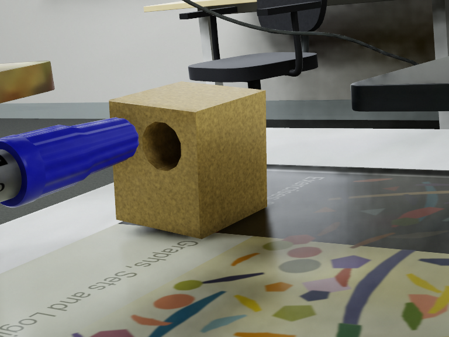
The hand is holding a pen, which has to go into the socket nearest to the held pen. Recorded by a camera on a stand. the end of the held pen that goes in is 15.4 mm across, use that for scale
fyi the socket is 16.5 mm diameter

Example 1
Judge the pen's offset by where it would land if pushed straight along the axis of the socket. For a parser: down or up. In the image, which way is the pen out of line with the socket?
up
